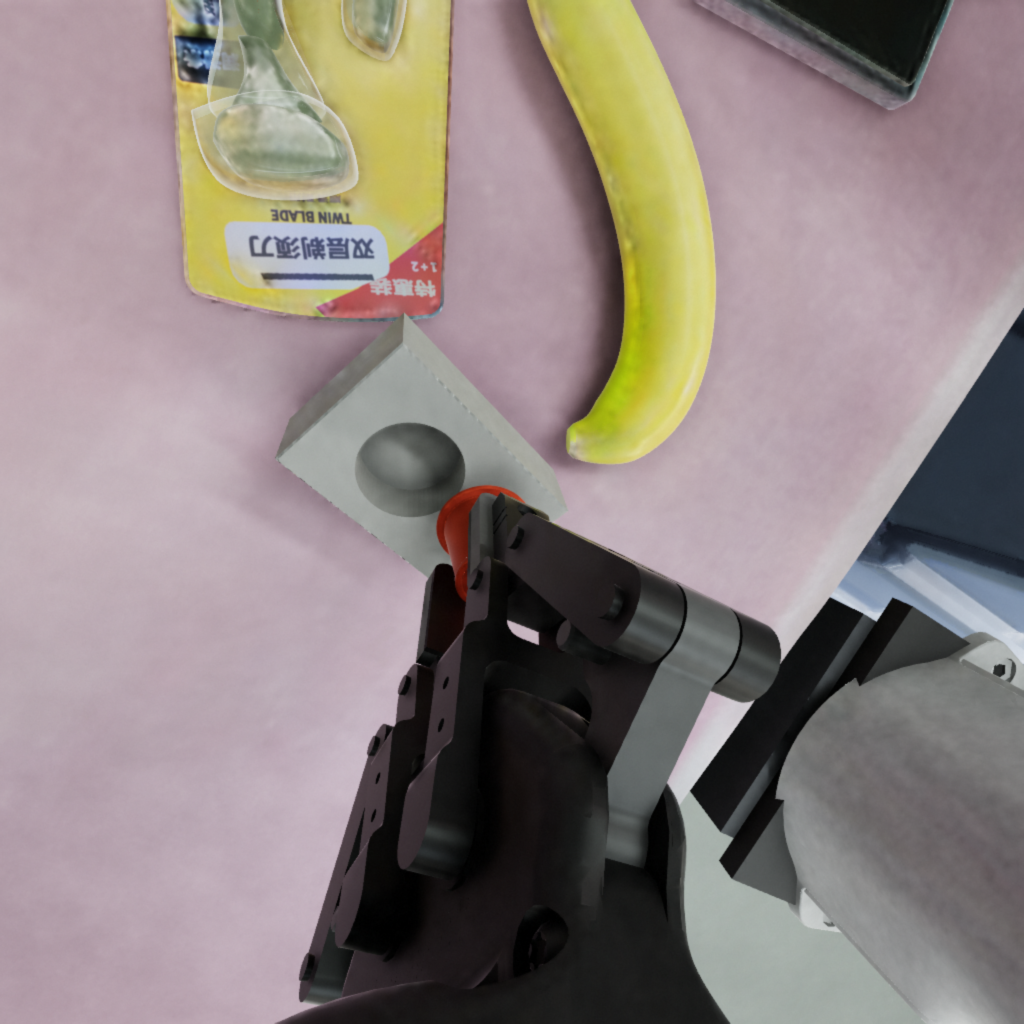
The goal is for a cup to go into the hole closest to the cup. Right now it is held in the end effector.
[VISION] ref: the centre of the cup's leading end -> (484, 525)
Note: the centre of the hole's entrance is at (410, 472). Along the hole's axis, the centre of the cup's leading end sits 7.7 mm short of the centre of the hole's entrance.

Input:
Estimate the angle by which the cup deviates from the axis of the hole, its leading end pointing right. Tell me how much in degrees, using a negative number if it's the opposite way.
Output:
0.5
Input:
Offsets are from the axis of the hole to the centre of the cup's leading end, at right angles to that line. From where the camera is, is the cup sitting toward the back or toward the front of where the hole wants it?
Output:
back
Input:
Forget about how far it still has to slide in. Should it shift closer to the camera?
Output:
Yes
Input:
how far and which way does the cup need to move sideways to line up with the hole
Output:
22.0 mm left
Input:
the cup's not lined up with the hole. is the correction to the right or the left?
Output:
to the left
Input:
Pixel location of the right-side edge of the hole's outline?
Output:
(465, 468)
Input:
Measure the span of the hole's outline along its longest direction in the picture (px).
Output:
111
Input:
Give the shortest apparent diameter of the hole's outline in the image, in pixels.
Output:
94
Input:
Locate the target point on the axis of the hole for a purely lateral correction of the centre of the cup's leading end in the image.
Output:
(410, 484)
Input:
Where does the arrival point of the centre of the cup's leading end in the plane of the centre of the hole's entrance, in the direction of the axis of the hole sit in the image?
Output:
(482, 511)
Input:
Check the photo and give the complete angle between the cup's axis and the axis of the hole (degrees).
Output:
0.5
